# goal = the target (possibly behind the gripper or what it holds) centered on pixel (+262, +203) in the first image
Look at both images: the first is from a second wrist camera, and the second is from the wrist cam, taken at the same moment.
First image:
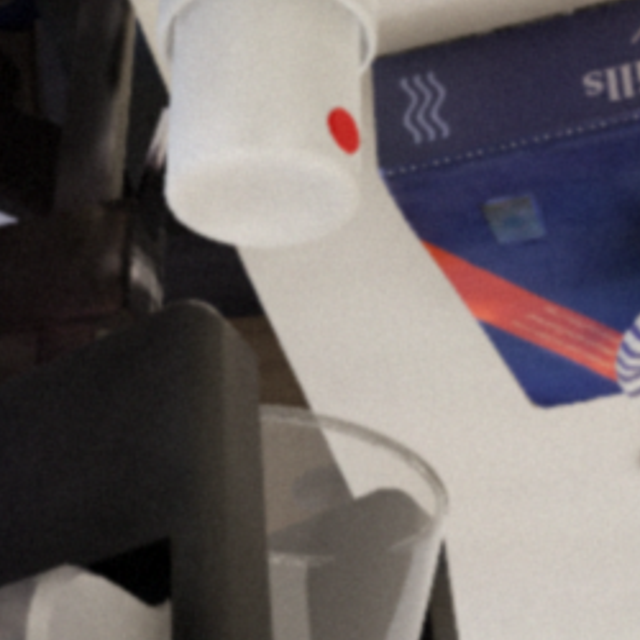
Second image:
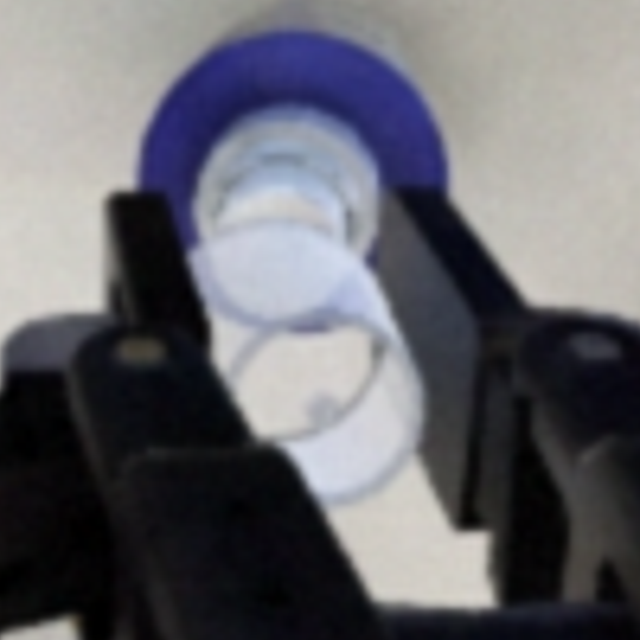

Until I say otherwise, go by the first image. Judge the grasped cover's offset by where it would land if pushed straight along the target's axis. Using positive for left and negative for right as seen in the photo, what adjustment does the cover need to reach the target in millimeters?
+2 mm
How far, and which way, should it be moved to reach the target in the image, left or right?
2 mm left
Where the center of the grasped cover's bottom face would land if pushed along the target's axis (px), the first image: [286, 193]
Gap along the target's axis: 27 mm
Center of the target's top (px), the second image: [277, 254]
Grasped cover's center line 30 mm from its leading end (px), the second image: [319, 406]
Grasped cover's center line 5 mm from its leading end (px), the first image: [276, 544]
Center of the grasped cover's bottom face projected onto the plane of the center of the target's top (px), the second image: [279, 275]
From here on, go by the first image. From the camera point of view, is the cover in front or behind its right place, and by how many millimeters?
In front, 2 mm
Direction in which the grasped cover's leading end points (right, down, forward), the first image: [0.11, -0.70, 0.71]
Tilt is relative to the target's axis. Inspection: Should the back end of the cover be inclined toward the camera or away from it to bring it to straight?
The back end should be inclined 8.1° away from the camera.
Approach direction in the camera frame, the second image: [0.22, -0.14, 0.97]
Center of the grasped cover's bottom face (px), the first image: [285, 488]
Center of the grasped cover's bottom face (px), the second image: [270, 330]
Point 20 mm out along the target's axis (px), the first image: [260, 411]
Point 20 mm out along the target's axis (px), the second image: [270, 291]
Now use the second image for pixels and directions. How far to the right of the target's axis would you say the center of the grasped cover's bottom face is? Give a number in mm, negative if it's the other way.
0
